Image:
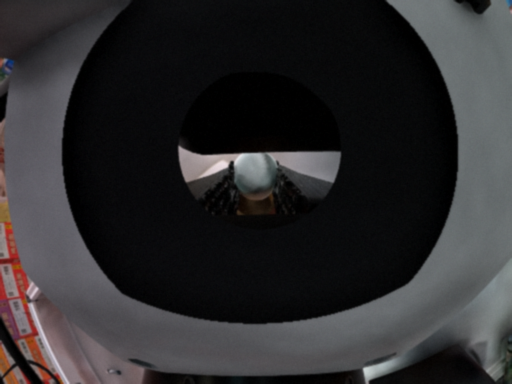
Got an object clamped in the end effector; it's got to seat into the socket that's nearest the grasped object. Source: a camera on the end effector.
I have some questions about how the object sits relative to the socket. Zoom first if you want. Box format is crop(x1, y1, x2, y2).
crop(210, 120, 320, 230)
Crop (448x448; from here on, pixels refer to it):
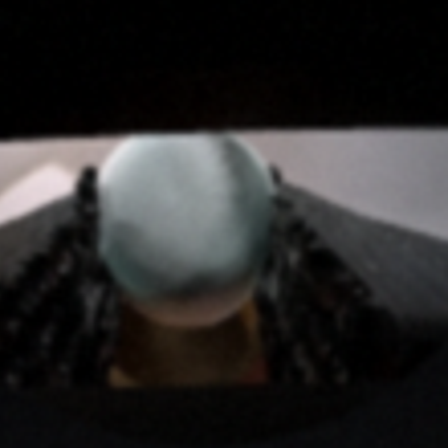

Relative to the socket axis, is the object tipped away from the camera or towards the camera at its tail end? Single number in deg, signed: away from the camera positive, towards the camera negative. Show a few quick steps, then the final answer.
If it were straight, the object would be seen about 26° from end-on
It's seen about 12° from end-on
Its tail end leans 26 - 12 = 14° towards the camera, so its leading end points away from the camera
=> -14

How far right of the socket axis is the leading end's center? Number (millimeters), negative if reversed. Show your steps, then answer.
Leading end at [187, 249], socket at [174, 313]
Gap along the axis ≈ 9.7 mm
Pushed straight in, it lands at [188, 276]
Its miss has a component of 15.9 px right
Scale that way ≈ 6.32 px/mm
Offset = 15.9 / 6.32 = 2.5 mm
=> 2.5

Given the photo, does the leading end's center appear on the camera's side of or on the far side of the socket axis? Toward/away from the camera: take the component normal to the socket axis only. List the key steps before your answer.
Leading end at [187, 249], socket at [174, 313]
Gap along the axis ≈ 9.7 mm
Pushed straight in, it lands at [188, 276]
Its miss has a component of 35.9 px away from the camera
Scale that way ≈ 5.8 px/mm
Offset = 35.9 / 5.8 = 6.2 mm
=> far side

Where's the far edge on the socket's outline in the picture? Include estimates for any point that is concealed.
[171, 240]

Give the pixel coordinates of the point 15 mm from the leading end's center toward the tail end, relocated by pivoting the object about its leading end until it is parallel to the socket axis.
[186, 201]
